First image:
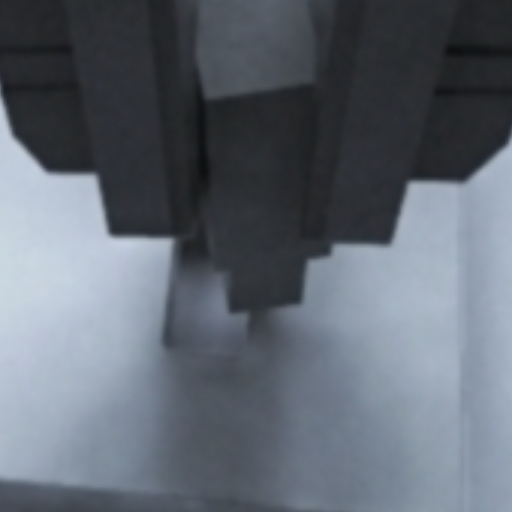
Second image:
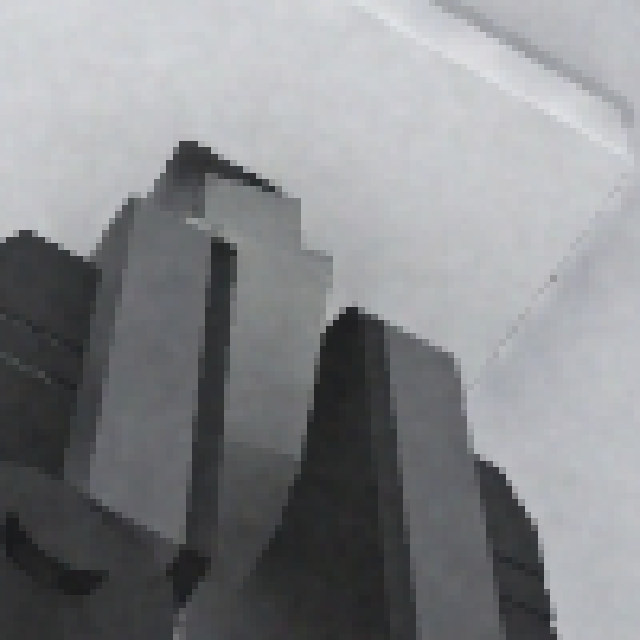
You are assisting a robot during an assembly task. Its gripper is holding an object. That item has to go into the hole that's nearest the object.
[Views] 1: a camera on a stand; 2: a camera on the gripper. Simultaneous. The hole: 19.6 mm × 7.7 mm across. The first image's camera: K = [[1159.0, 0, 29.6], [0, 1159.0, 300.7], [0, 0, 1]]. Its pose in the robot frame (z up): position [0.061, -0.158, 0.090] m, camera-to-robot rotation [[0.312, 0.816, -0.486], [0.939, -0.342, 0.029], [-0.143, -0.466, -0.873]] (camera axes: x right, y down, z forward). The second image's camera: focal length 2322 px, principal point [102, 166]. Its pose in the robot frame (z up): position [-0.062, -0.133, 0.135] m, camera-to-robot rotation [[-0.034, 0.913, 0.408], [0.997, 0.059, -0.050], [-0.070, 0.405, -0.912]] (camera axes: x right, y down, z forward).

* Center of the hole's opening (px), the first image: [211, 259]
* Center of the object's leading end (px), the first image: [248, 223]
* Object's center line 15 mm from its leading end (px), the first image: [251, 126]
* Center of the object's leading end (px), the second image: [213, 305]
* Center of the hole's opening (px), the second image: [161, 277]
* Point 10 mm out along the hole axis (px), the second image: [154, 346]
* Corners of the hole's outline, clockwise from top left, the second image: [184, 138], [283, 192], [139, 409], [44, 359]
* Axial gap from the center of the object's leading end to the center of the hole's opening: 3.9 mm
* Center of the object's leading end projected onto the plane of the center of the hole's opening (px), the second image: [215, 279]
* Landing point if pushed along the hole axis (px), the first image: [247, 245]

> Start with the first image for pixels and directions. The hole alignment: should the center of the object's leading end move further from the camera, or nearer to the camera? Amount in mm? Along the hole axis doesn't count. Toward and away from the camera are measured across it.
1.6 mm nearer

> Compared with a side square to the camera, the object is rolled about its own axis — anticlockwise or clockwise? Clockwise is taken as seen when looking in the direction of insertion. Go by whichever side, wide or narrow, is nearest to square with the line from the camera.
Anticlockwise

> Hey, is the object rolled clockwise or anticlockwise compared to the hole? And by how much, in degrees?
14° anticlockwise
